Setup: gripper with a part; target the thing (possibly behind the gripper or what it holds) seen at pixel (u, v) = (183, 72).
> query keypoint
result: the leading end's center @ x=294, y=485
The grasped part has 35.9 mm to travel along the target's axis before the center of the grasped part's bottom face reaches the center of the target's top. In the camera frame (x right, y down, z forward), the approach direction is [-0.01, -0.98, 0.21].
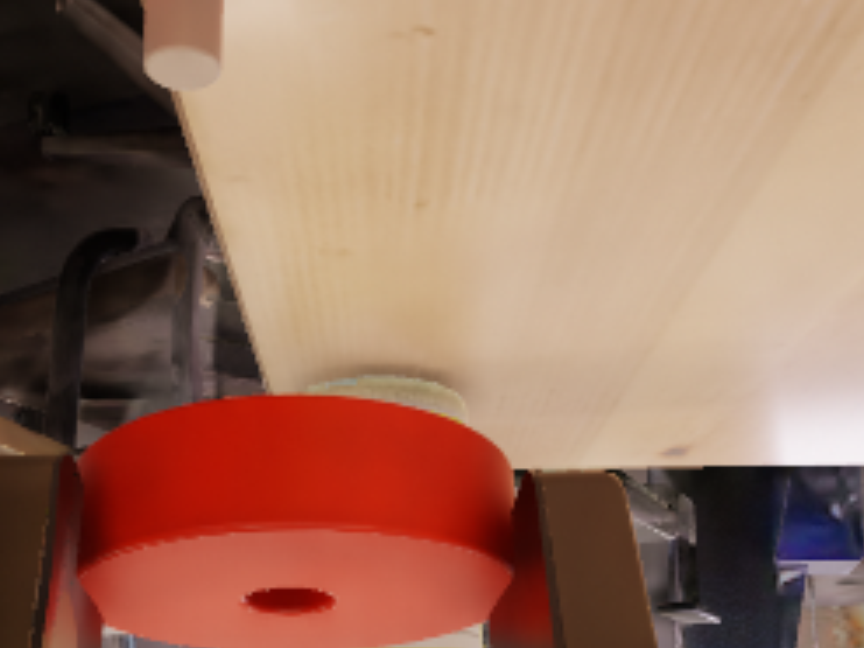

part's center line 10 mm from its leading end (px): x=294, y=599
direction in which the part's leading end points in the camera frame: [-0.02, -0.94, 0.35]
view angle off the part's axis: 69 deg
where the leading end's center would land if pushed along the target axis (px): x=294, y=100
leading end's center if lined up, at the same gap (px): x=174, y=473
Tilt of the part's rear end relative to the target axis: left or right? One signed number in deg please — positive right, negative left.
0
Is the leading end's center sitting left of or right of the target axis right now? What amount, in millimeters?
right, 9.9 mm
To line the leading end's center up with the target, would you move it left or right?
left
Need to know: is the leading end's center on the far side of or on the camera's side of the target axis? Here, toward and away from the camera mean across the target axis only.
far side
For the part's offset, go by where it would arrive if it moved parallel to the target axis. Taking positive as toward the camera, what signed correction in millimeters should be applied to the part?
+4.0 mm
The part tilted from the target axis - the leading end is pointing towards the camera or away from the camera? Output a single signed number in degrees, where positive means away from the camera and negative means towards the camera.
8
